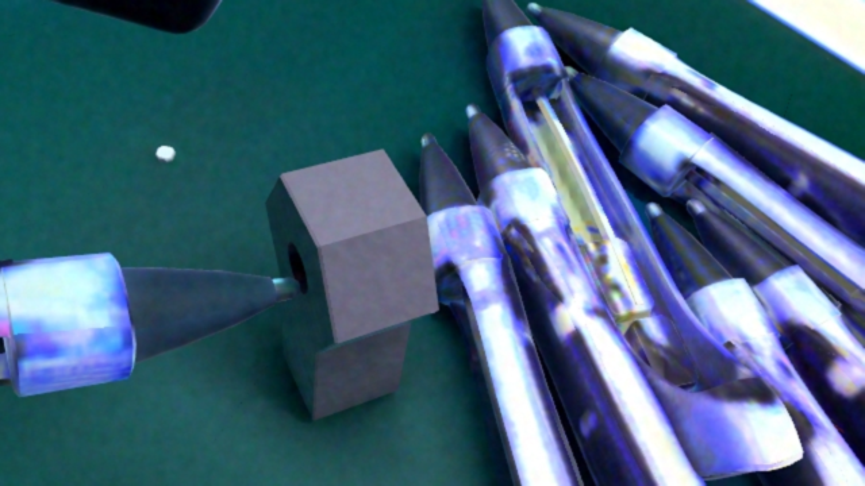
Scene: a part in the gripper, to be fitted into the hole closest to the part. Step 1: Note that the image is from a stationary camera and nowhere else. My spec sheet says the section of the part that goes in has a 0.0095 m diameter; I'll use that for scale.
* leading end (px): (297, 286)
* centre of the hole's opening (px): (297, 268)
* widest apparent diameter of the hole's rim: 56 px
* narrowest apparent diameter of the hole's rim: 13 px
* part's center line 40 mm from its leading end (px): (81, 328)
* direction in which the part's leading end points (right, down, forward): [0.85, -0.15, 0.50]
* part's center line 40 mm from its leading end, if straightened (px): (84, 350)
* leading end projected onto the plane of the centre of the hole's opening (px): (310, 282)

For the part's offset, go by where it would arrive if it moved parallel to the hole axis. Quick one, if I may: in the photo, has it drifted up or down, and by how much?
Down, 3.5 mm

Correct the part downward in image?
No

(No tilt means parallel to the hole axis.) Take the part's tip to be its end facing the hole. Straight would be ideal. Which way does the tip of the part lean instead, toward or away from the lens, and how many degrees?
Away from the lens, 8°

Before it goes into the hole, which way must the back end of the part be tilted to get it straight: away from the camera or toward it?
The back end must be tilted 8° away from the camera.

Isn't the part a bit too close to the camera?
Yes

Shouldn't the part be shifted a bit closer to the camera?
No
